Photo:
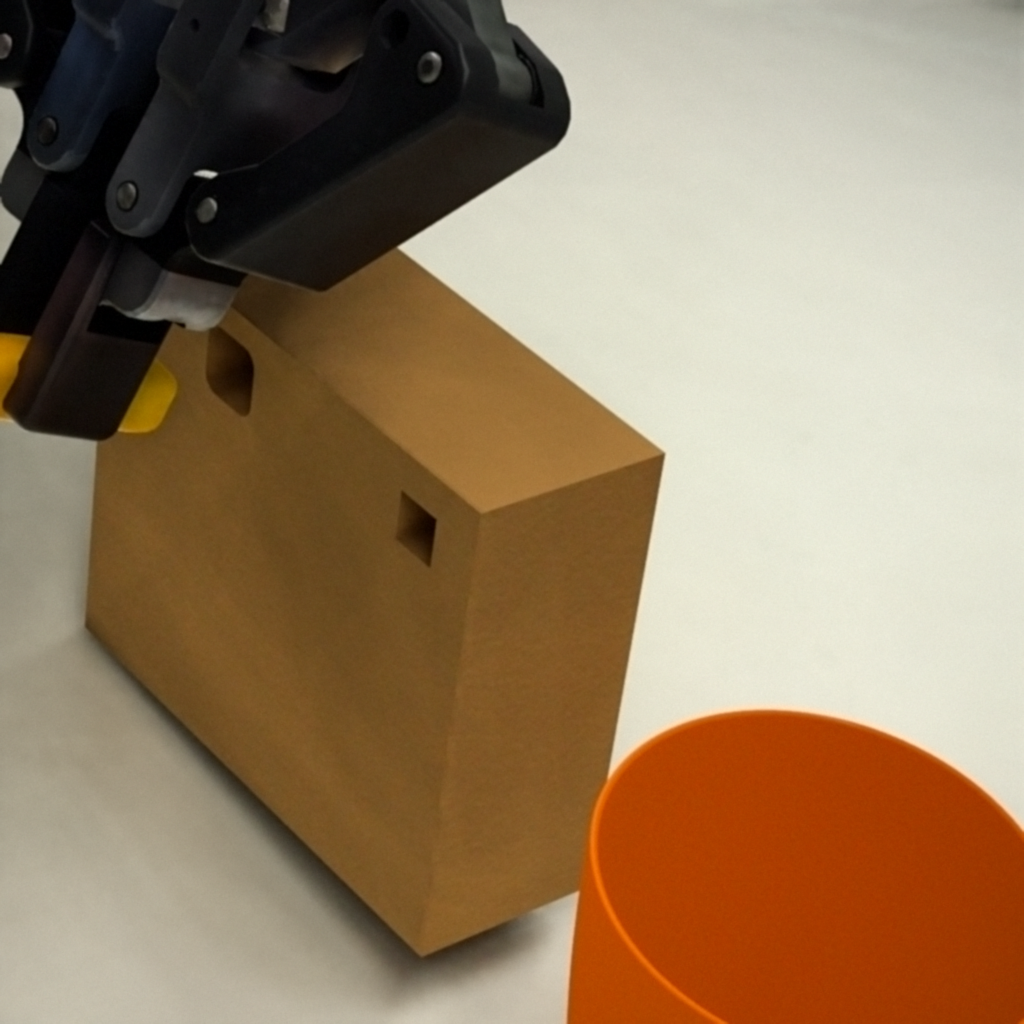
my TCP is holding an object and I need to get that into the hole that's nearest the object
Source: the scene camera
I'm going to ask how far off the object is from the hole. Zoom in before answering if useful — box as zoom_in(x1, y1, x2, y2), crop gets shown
zoom_in(0, 170, 360, 530)
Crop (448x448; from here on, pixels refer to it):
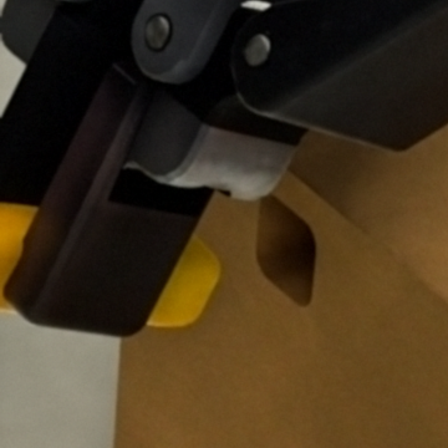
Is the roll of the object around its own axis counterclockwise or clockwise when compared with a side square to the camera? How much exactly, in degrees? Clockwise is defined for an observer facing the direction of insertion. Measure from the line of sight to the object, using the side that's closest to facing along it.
30 degrees clockwise
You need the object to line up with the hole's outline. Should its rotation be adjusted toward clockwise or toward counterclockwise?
It should be adjusted toward counterclockwise.
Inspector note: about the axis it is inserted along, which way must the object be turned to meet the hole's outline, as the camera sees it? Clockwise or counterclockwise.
counterclockwise
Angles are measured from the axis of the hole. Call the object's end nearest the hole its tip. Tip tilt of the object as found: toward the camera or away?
As found, the tip is tilted 15° away from the camera.
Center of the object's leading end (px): [194, 277]
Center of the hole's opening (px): [285, 250]
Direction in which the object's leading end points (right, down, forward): [0.66, 0.05, 0.75]
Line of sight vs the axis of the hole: 59 degrees
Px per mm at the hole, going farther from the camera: 3.6
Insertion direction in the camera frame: [0.78, -0.26, 0.57]
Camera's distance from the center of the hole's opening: 58.6 cm
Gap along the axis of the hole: 15.2 mm
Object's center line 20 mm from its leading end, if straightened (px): [70, 312]
